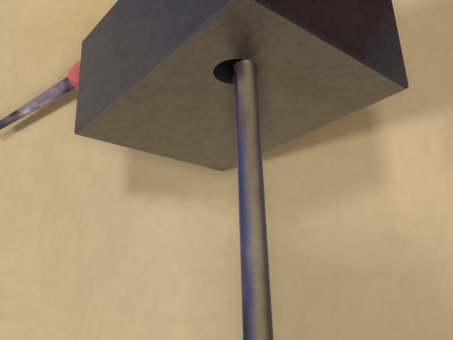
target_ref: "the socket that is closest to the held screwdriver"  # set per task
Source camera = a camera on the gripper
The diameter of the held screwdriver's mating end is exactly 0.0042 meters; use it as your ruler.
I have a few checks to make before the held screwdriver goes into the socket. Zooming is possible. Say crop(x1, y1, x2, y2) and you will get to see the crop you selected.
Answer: crop(90, 0, 340, 250)
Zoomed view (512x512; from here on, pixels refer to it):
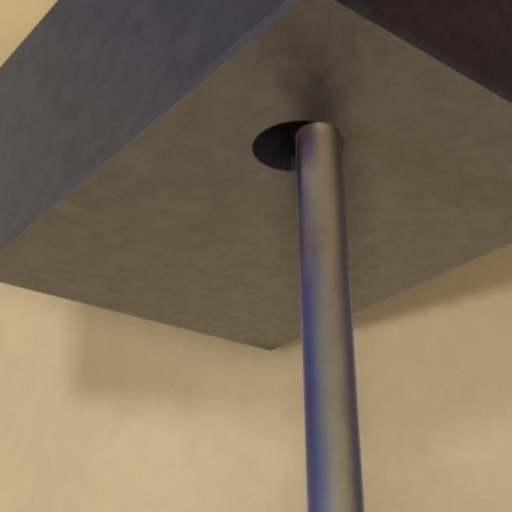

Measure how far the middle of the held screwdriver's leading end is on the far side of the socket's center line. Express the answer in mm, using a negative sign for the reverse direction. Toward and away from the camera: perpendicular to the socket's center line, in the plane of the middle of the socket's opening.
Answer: -4

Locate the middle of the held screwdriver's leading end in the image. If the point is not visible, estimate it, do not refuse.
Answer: x=318, y=135

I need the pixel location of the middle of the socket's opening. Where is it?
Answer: x=298, y=147

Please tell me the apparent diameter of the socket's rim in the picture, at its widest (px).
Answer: 92 px

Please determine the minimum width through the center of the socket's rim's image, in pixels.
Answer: 50 px

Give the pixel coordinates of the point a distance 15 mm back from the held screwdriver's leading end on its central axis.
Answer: x=325, y=292

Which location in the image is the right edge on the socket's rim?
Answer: x=344, y=144

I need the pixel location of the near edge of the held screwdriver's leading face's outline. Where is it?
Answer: x=317, y=122

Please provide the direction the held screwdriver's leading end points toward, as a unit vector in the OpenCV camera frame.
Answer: [-0.03, -0.94, 0.34]

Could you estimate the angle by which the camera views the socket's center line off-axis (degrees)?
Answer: 58°

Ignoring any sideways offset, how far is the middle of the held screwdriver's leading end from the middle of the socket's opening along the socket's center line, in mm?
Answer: 2 mm

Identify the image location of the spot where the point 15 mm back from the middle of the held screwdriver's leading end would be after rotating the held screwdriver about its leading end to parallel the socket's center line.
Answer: x=327, y=292

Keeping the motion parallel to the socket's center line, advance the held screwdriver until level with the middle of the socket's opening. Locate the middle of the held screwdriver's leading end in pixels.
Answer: x=317, y=118
